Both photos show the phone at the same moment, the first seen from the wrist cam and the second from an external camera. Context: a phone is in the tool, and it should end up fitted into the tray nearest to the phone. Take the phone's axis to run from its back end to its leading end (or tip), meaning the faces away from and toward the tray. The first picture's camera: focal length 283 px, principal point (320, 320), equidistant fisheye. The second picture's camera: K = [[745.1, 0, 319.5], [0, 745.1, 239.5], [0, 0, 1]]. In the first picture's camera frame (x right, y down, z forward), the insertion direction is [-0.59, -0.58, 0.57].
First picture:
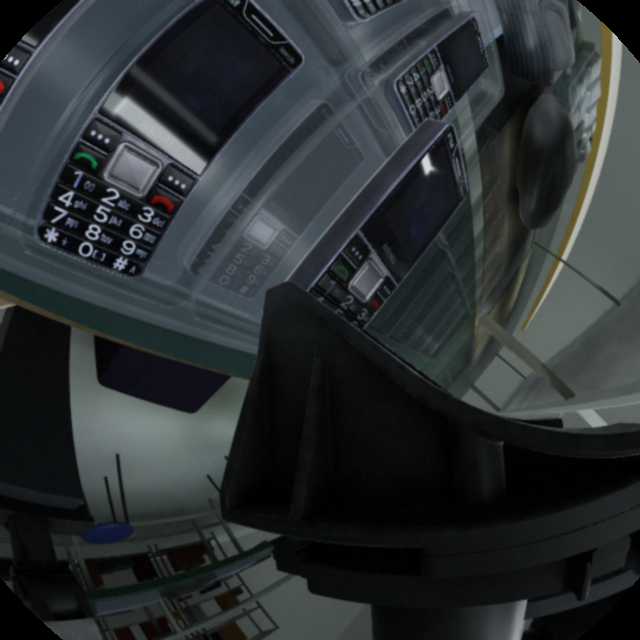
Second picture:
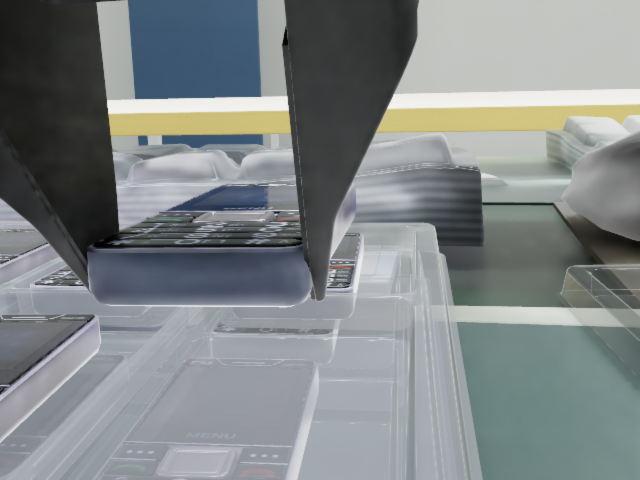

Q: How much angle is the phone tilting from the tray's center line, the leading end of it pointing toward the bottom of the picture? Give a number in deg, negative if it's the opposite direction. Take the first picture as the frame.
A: 1.1
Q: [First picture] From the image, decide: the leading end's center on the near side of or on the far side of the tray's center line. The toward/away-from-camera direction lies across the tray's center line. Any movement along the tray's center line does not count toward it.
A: near side
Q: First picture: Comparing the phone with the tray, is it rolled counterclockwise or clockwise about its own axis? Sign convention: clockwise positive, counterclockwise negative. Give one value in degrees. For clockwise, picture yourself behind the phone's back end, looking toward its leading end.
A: 0.9
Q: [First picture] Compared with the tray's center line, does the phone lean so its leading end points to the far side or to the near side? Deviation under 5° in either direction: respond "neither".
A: neither
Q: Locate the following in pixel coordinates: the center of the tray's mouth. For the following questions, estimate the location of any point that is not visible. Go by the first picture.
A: (324, 233)
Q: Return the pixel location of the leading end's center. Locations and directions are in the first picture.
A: (371, 233)
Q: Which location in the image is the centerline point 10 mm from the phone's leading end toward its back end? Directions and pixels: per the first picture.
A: (387, 242)
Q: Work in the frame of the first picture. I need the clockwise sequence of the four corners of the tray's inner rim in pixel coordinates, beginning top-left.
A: (373, 90), (419, 189), (288, 348), (186, 312)
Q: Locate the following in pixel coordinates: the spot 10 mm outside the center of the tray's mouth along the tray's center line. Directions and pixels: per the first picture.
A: (336, 240)
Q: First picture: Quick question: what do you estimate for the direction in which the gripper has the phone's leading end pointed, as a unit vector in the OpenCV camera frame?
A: [-0.59, -0.56, 0.58]
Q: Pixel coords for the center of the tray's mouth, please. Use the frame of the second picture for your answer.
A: (274, 365)
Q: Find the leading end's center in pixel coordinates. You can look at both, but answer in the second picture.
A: (253, 254)
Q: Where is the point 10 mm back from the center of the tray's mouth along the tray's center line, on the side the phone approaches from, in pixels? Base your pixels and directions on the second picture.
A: (273, 332)
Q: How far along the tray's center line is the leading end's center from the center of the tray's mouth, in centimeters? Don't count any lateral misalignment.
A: 3.0 cm
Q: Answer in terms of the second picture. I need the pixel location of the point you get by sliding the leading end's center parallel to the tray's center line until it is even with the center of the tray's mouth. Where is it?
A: (257, 351)
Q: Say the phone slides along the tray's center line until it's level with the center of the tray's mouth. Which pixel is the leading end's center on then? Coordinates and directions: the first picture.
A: (330, 211)
